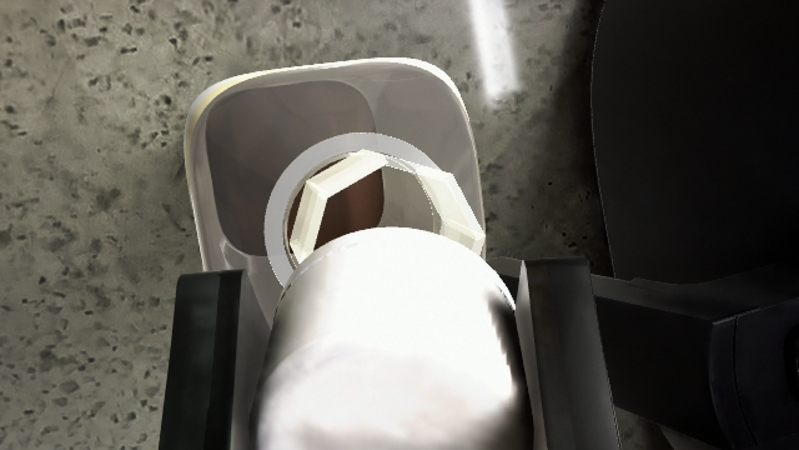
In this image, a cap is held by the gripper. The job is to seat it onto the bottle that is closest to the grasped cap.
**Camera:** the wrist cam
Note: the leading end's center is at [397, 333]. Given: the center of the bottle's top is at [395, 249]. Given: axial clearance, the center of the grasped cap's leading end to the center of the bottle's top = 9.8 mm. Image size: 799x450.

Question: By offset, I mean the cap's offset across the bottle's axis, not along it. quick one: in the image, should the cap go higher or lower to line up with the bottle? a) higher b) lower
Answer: a
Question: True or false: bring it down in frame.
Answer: False
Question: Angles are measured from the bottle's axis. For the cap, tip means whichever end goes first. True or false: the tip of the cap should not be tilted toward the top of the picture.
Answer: True
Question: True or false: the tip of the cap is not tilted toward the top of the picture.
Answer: False
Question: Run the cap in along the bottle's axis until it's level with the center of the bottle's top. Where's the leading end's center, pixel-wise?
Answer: [383, 315]
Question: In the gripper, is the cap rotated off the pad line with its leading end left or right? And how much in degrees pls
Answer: right, 2°
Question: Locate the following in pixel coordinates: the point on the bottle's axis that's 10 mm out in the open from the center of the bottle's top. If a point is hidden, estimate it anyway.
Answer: [411, 262]
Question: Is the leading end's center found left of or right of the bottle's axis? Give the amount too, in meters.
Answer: left, 0.002 m
